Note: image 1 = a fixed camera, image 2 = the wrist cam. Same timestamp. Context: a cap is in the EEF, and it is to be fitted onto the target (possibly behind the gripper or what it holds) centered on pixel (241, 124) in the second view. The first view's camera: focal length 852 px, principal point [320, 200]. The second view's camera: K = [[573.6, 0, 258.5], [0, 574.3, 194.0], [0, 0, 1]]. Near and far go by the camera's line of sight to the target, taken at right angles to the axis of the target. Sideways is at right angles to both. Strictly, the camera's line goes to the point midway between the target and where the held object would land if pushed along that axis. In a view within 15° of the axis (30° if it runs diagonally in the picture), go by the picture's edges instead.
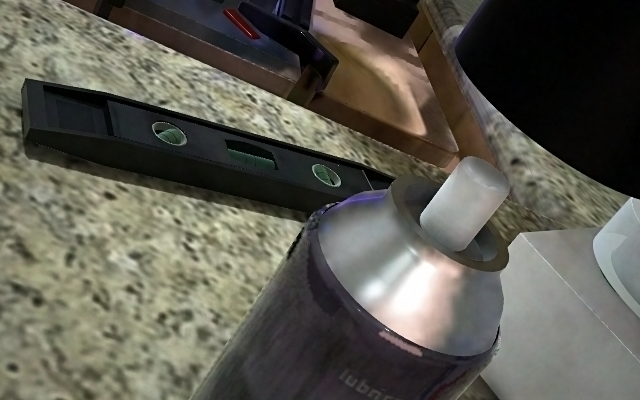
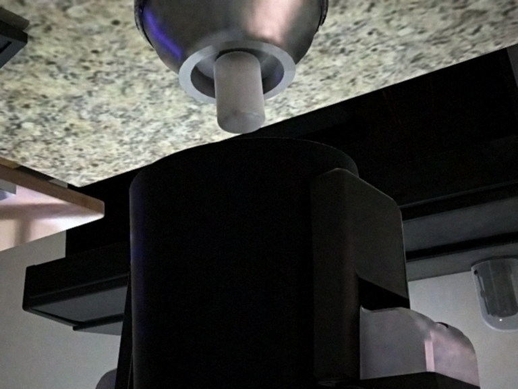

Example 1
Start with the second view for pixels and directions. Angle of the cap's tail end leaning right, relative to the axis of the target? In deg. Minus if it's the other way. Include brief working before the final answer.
Leading end at [244, 188]
30 mm back along its center line: [257, 321]
If it were straight, that would be at [256, 321]
The difference has a component of 1.2 px right
At about 4.78 px/mm, that's 1.2 / 4.78 = 0.3 mm
Its tail end leans asin(0.3 / 30) = 1° that way, so its leading end points left
Answer: 1
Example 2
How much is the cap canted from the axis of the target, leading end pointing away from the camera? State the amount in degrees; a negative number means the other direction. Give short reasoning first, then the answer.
Leading end at [244, 188]
30 mm back along its center line: [257, 321]
If it were straight, that would be at [256, 321]
The difference has a component of 0.1 px farther from the camera
At about 0.72 px/mm, that's 0.1 / 0.72 = 0.1 mm
Its tail end leans asin(0.1 / 30) = 0° that way
Answer: 0
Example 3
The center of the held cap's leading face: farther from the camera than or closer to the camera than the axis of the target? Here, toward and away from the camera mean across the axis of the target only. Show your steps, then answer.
The second view: leading end at [244, 188], target at [241, 124]
The first view: leading end at [563, 114], target at [488, 172]
Let g be the gap along the axis, d the offset away from the second view's camera, and s the offset to the right in the second view
s ≈ -0.6 mm
In the second view it looks 14.3 mm out along the axis: 0.88 g + 0.47 d = 14.3
In the first view it looks 4.6 mm across the axis (right is positive): -1.0 d + 0.08 s = 4.6
Solving: g = 18.7 mm, d = -4.6 mm
Answer: Closer
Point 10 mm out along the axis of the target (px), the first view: [517, 135]
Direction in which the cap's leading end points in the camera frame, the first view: [-0.48, 0.73, 0.48]
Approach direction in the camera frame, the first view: [-0.49, 0.73, 0.48]
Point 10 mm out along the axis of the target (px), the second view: [245, 161]
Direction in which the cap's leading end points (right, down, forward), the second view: [-0.10, -0.93, 0.35]
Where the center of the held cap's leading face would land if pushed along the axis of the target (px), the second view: [238, 115]
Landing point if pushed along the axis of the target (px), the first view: [507, 184]
